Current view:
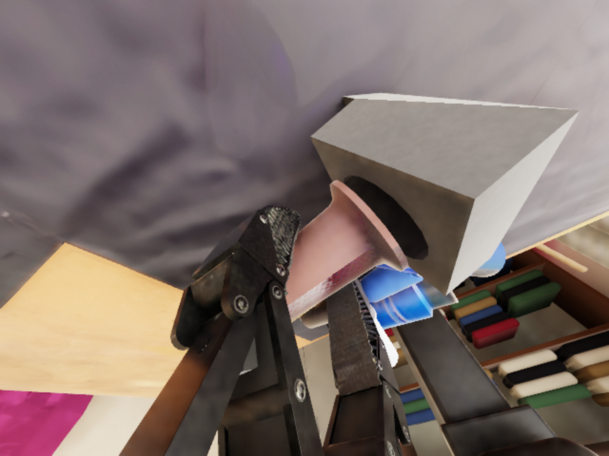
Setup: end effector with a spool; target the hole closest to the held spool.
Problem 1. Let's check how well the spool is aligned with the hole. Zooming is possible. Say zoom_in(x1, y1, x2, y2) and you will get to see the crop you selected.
zoom_in(240, 90, 450, 300)
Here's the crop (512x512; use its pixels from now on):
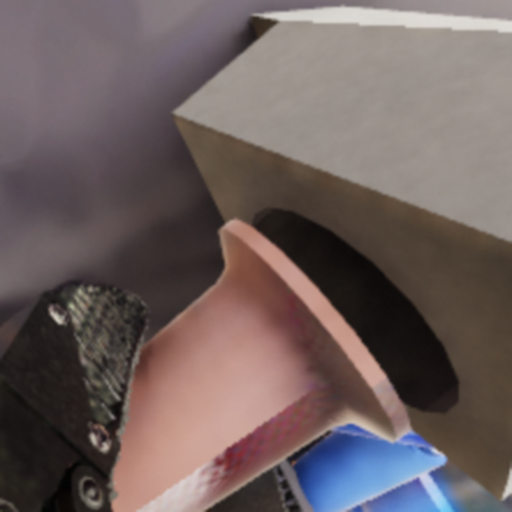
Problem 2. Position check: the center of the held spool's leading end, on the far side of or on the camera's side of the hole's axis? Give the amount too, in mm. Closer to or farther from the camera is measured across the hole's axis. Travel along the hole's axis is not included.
3.0 mm to the camera's side
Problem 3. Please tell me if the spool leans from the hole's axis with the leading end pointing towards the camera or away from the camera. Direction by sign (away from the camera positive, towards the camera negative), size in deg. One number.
-6
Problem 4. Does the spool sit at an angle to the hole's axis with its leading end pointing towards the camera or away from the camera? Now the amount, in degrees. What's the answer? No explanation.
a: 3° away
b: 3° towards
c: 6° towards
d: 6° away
c
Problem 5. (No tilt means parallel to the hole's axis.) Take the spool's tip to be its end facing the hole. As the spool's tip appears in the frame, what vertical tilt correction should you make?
Tip tilted up
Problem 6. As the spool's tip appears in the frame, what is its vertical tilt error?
Tip tilted down
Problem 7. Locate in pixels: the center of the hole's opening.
[338, 312]
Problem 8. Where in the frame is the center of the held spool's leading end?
[310, 324]
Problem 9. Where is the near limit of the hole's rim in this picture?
[386, 274]
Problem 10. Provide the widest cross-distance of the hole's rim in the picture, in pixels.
276
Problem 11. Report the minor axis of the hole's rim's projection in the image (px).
93
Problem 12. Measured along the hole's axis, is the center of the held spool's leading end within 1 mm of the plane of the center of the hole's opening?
No
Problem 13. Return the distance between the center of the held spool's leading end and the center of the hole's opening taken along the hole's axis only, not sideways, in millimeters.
9.6
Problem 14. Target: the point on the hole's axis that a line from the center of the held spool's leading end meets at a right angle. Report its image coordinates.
[314, 333]
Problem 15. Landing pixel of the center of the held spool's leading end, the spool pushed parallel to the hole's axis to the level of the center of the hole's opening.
[334, 303]
